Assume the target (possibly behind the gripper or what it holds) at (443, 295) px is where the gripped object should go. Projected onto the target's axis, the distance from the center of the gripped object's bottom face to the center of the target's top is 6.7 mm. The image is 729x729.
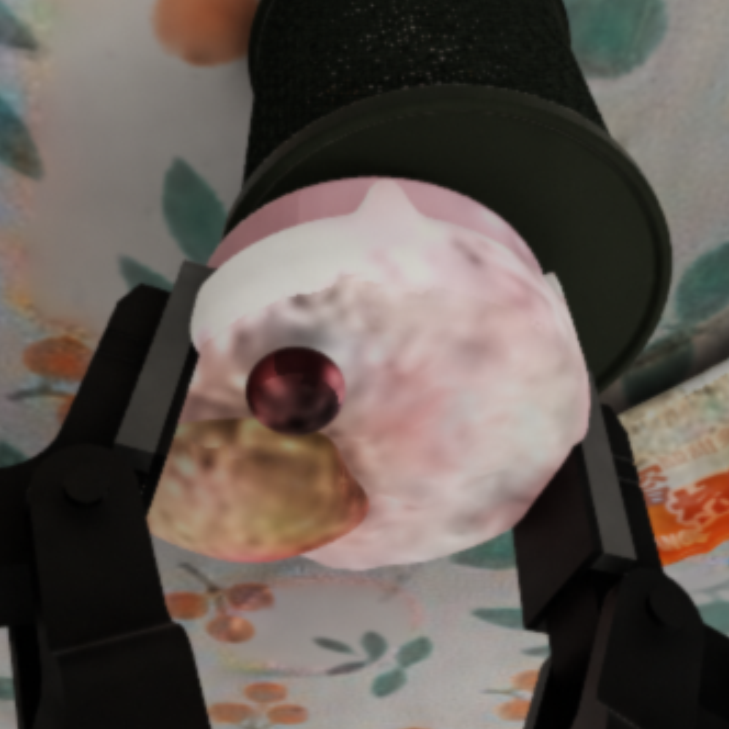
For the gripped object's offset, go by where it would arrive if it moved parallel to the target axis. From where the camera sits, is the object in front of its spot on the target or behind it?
in front
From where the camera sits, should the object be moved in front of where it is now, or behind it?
behind
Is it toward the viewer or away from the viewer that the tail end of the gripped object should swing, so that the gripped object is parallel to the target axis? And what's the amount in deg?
Away, 0.2°
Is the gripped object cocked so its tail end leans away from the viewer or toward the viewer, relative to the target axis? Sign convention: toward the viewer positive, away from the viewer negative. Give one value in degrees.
0.2
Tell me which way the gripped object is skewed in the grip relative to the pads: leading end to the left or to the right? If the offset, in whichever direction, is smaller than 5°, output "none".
none
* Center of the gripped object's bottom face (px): [371, 316]
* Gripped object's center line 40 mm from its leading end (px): [379, 513]
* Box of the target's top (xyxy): [226, 107, 658, 439]
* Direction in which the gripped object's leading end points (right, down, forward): [-0.03, -0.54, 0.84]
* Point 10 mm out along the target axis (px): [449, 333]
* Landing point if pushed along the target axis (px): [370, 291]
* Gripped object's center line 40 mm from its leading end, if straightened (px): [380, 514]
